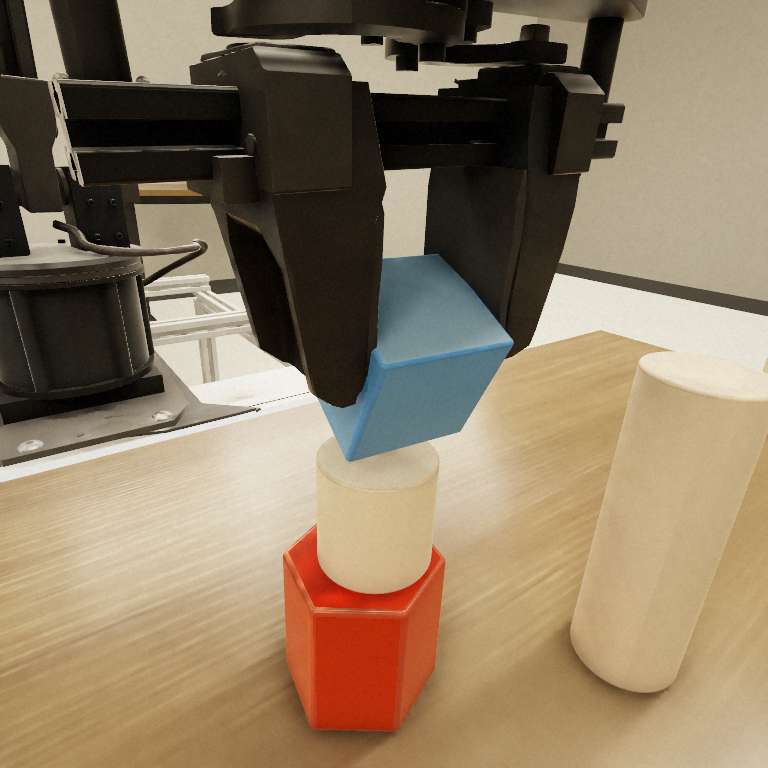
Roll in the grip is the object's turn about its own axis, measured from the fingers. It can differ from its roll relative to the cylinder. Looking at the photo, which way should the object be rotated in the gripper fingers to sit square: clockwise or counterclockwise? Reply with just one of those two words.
counterclockwise
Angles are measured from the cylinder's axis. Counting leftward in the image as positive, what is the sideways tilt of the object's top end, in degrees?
-13°
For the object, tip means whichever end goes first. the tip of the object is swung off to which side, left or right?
left
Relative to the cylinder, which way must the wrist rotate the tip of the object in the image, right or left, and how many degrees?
Right, 13 degrees
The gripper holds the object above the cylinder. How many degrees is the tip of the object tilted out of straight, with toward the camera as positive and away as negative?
-25°
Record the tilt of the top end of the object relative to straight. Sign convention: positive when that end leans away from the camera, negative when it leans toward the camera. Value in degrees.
-25°
